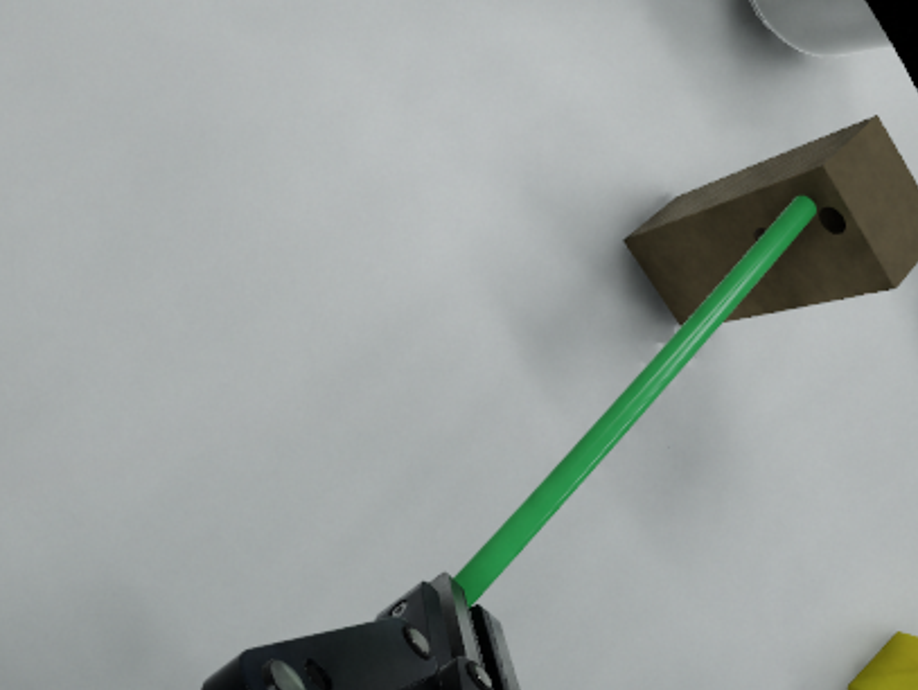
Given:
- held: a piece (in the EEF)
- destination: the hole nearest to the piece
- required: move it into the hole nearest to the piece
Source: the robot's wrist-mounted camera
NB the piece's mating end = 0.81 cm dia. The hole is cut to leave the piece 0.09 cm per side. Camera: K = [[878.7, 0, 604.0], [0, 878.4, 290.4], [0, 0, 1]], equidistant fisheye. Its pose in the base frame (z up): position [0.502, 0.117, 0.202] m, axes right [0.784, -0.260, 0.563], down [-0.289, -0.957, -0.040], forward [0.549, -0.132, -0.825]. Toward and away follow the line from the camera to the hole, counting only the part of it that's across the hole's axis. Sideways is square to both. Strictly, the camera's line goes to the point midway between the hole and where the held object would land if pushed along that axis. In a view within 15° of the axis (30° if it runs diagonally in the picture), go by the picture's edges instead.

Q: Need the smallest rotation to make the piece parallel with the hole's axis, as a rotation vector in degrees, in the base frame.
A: [0, 1, -5]
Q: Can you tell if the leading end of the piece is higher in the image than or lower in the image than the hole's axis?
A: higher
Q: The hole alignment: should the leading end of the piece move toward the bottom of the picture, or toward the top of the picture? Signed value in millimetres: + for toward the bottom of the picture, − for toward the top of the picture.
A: +9.1
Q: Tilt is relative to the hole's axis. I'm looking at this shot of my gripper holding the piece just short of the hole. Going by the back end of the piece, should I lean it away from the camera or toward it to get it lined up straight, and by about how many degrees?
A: Toward the camera, 3°
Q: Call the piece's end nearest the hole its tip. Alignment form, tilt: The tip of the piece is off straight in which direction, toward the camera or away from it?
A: The tip is off straight by 3° toward the camera.
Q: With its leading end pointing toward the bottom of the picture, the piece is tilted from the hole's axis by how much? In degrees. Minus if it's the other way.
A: -4
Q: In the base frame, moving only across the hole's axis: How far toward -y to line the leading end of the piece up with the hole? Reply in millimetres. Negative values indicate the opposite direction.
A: +7.6
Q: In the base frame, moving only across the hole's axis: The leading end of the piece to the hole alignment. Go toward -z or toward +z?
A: +z
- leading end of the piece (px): (805, 205)
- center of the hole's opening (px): (832, 220)
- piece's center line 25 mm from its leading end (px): (762, 256)
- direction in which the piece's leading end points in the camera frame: [0.63, -0.64, 0.44]
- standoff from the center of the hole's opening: 3.4 mm
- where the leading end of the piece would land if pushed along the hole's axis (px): (811, 200)
